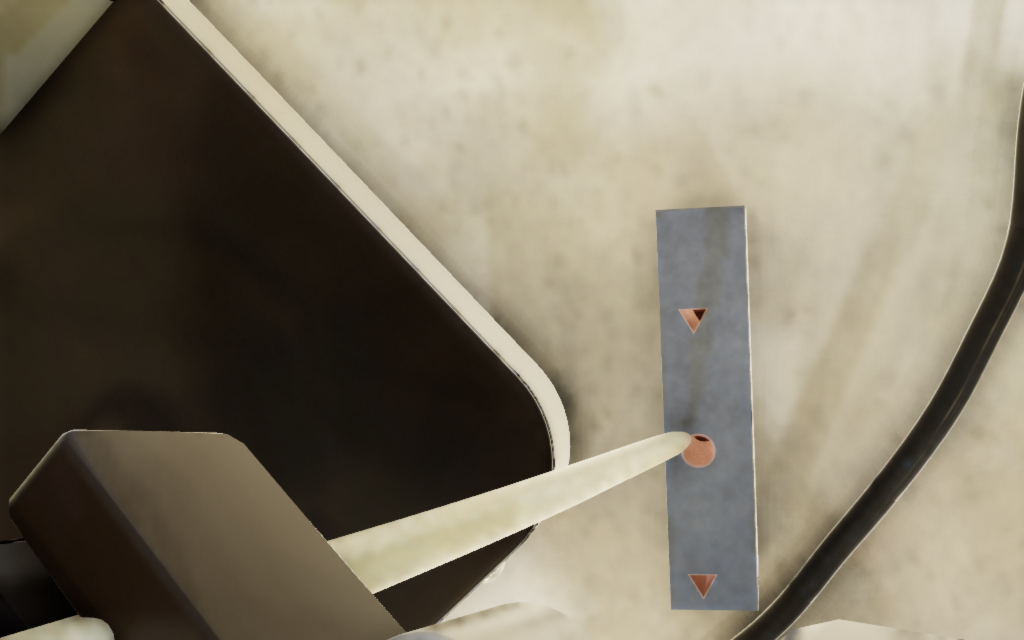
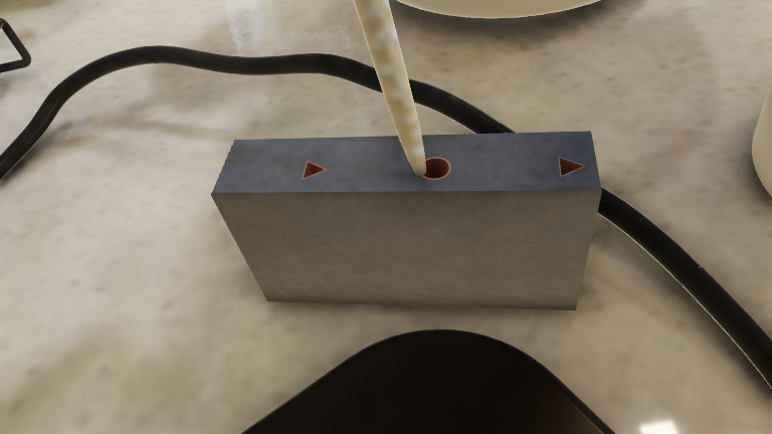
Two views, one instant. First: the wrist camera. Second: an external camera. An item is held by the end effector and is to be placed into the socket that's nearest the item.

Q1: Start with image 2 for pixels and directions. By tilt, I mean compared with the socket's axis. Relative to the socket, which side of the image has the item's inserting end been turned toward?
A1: Right
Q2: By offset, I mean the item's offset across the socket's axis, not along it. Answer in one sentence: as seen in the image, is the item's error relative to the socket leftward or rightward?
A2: Its error is leftward.
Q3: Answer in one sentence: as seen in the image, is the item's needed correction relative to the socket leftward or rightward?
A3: Its needed correction is rightward.
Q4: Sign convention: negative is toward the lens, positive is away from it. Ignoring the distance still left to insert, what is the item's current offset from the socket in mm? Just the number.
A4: -2
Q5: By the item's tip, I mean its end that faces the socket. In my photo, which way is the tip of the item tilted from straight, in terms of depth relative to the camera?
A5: Away from the camera
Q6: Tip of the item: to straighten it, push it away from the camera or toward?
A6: Toward
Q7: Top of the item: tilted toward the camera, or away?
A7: Toward
